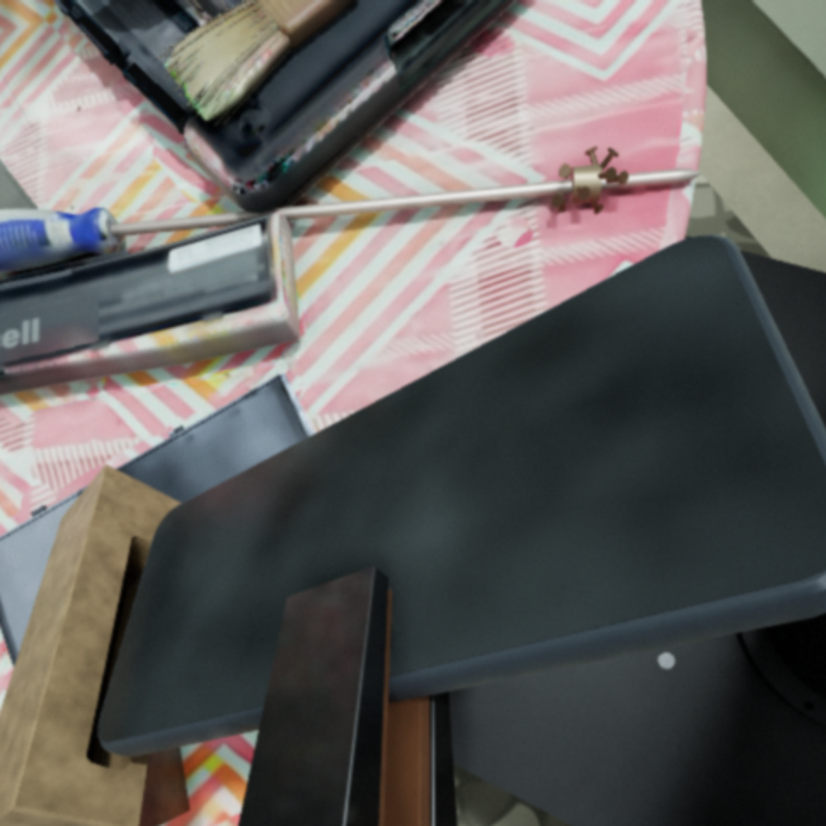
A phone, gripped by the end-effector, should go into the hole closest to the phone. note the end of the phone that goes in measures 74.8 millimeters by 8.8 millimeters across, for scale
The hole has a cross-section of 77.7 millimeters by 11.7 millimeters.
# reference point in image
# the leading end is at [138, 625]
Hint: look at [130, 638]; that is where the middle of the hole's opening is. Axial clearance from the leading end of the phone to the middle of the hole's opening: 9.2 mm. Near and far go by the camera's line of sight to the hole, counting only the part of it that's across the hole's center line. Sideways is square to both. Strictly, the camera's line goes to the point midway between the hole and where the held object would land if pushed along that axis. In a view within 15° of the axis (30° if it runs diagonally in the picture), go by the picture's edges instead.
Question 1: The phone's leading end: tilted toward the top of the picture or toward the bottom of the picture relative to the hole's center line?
Up

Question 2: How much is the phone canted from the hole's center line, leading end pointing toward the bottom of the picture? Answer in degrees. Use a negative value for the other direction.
-13

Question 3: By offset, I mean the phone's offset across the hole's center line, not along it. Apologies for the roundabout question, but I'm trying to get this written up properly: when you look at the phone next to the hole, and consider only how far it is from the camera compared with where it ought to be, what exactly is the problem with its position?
It's too close to the camera

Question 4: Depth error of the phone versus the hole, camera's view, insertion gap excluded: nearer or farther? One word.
nearer

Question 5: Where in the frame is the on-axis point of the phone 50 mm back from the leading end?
[264, 576]

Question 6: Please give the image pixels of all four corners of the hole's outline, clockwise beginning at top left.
[132, 533], [164, 548], [128, 772], [84, 762]

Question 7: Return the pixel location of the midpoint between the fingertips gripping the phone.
[365, 624]

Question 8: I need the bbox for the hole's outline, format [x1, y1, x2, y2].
[84, 533, 164, 772]

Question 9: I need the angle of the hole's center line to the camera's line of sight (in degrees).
39°

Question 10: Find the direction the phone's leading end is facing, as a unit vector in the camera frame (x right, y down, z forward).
[-0.79, 0.30, 0.53]

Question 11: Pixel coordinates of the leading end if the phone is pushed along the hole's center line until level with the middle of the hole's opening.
[122, 639]

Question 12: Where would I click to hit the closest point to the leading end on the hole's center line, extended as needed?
[147, 624]

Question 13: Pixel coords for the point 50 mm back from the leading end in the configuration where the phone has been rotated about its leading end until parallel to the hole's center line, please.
[243, 530]

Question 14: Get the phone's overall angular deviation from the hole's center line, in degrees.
14°

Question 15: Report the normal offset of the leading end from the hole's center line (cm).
0.3 cm
